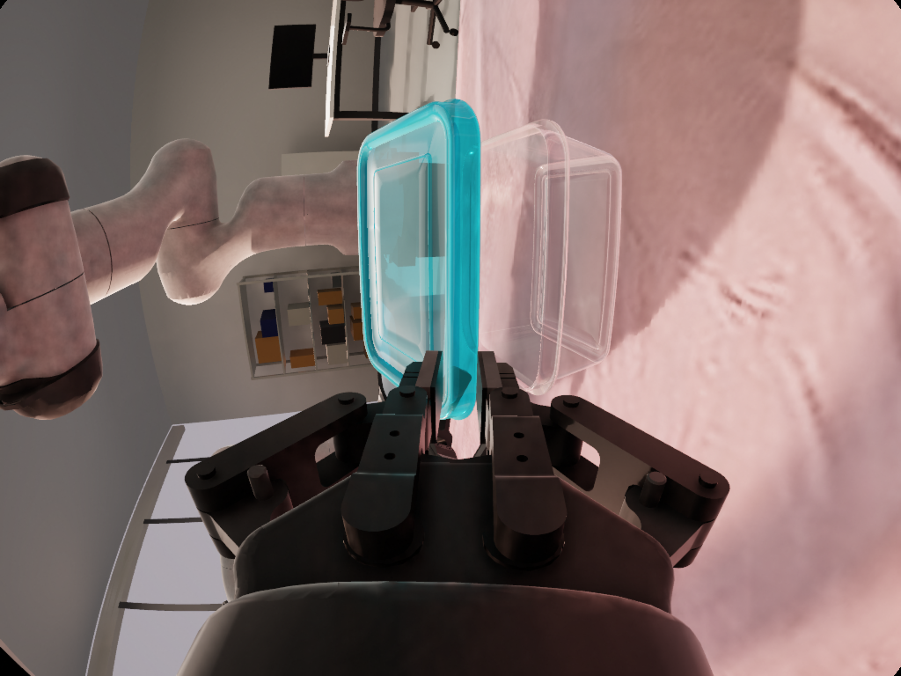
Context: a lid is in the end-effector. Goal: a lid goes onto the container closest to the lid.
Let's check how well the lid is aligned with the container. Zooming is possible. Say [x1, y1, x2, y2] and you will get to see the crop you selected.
[130, 10, 660, 540]
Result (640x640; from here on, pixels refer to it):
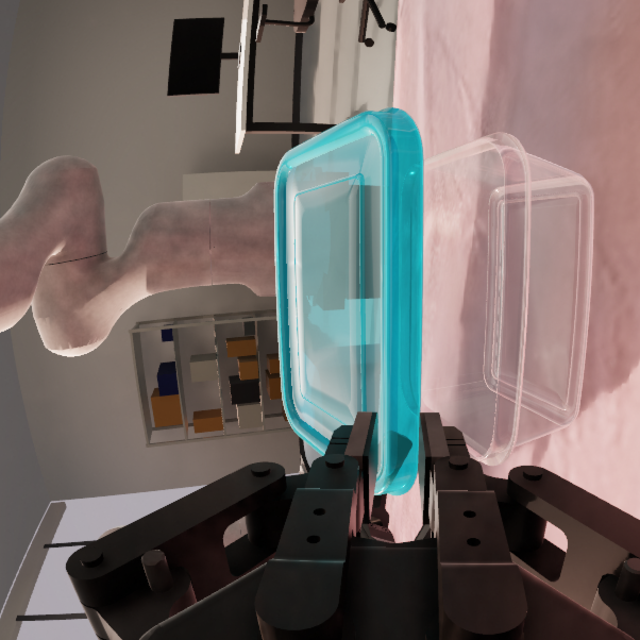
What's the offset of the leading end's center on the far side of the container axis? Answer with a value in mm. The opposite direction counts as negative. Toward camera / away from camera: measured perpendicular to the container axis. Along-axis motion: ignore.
-1
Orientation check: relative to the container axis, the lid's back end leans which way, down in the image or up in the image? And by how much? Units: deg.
Down, 2°
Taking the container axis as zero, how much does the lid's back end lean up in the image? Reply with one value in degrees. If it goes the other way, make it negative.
-2
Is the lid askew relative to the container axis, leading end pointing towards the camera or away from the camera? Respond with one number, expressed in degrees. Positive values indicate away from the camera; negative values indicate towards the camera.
13
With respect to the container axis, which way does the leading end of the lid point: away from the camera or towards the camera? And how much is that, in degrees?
Away, 13°
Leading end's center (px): [341, 301]
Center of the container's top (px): [441, 296]
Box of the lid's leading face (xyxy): [290, 93, 423, 514]
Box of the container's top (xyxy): [399, 126, 507, 477]
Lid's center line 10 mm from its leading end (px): [319, 302]
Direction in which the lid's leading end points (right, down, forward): [0.84, -0.17, 0.52]
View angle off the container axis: 63°
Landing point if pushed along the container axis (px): [443, 297]
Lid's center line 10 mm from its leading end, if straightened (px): [318, 302]
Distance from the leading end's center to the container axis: 1 mm
